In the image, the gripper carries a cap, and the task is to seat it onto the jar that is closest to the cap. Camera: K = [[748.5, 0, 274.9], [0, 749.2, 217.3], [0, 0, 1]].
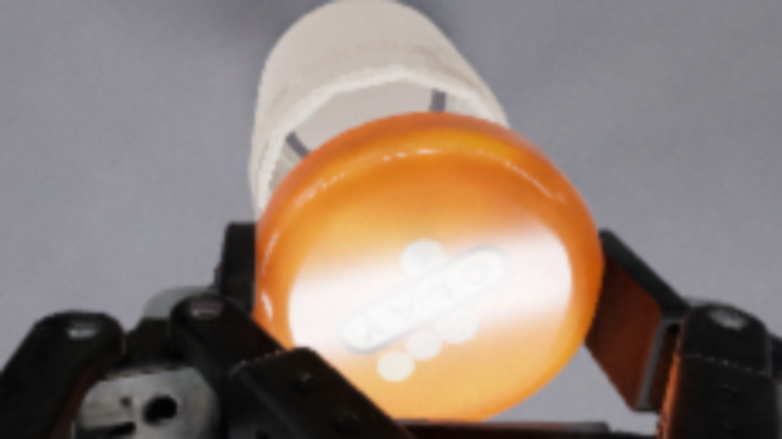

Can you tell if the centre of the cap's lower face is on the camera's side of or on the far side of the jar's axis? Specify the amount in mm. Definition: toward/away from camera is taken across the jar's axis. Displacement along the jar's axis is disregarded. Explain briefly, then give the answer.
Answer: Leading end at [415, 268], jar at [388, 200]
Gap along the axis ≈ 26.7 mm
Pushed straight on, it lands at [399, 214]
Its miss has a component of 17.1 px away from the camera
Scale that way ≈ 3.59 px/mm
Offset = 17.1 / 3.59 = 4.8 mm
Final answer: 4.8 mm to the far side
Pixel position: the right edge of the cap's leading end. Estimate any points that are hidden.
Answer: [582, 221]
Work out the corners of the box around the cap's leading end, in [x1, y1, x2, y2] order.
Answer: [251, 111, 583, 396]
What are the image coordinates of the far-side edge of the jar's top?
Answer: [419, 305]
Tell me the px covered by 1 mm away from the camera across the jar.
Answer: 3.6
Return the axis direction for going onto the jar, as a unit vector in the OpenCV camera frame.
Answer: [0.02, -0.44, 0.90]
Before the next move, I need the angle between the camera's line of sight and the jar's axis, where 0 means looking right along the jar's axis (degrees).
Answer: 26
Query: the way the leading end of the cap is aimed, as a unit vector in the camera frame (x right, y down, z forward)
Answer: [0.00, -0.45, 0.89]
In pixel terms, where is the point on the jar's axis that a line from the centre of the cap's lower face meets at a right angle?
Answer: [403, 251]
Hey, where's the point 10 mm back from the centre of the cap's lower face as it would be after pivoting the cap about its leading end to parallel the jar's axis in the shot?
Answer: [422, 292]
